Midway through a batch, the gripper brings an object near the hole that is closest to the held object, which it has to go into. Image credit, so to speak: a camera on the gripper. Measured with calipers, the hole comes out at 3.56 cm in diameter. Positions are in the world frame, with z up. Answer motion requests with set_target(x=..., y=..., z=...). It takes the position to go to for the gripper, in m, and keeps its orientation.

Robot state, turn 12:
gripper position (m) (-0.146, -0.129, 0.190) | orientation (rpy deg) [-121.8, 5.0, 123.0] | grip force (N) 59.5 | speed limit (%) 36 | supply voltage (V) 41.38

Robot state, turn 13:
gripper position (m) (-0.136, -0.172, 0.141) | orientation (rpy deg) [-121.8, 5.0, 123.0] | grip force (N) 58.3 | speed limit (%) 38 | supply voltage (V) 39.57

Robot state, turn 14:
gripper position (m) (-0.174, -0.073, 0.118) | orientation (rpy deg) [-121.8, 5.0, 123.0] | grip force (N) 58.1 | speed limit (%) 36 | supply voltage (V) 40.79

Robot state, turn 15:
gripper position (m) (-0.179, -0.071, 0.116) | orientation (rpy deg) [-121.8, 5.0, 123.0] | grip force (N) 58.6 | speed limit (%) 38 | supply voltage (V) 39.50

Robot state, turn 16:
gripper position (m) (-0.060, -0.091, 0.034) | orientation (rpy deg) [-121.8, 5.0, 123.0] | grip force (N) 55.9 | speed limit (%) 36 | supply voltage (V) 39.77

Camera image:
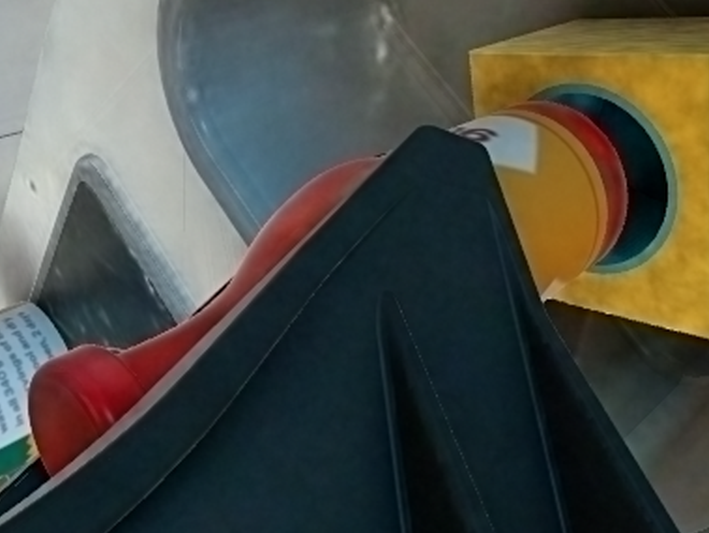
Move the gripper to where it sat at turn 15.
set_target(x=-0.179, y=-0.071, z=0.116)

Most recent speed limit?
36%

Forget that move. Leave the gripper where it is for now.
set_target(x=-0.060, y=-0.091, z=0.034)
